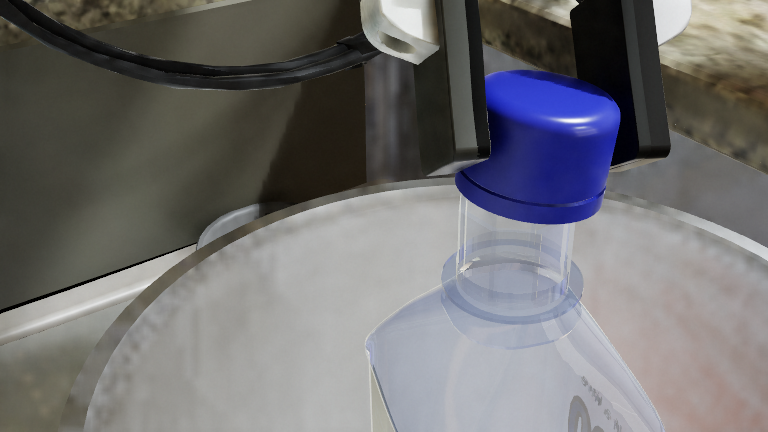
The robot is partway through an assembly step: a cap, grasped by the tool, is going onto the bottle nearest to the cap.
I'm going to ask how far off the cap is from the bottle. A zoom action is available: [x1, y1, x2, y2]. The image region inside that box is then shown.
[410, 40, 650, 280]
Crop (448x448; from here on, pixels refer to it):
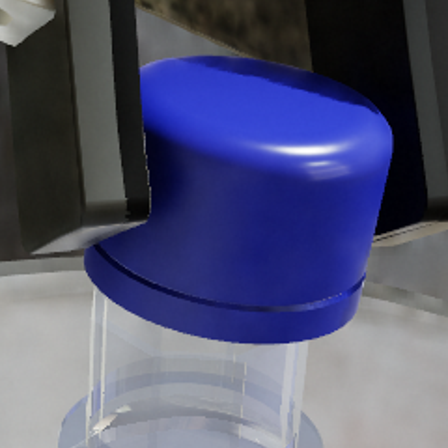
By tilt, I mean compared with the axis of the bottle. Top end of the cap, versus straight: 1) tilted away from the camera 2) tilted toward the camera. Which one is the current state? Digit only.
1
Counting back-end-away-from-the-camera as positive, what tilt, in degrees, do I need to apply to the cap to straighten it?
-3 degrees
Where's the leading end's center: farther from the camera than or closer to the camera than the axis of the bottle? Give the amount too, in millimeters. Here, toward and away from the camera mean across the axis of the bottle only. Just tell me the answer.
Farther, 1.5 mm
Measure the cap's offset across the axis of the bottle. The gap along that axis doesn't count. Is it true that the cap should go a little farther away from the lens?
No
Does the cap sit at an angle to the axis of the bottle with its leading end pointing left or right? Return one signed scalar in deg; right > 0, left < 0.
-6
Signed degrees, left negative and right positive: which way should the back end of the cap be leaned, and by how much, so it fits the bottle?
-6°
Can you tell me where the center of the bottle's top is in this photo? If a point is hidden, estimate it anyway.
(200, 301)
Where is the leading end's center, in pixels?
(220, 275)
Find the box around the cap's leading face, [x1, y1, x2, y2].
[84, 215, 358, 344]
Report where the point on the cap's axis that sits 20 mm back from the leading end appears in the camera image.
(252, 113)
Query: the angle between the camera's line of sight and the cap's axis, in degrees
64°
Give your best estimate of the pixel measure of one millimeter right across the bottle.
8.8
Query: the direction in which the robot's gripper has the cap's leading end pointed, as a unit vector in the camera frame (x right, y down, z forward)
[-0.10, 0.87, 0.48]
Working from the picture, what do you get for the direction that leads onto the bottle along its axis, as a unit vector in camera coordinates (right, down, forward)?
[0.02, 0.85, 0.52]
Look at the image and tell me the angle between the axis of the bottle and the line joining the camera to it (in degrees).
60°
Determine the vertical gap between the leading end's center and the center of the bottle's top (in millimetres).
2.7 mm
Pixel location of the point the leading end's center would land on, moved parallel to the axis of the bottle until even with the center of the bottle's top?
(218, 296)
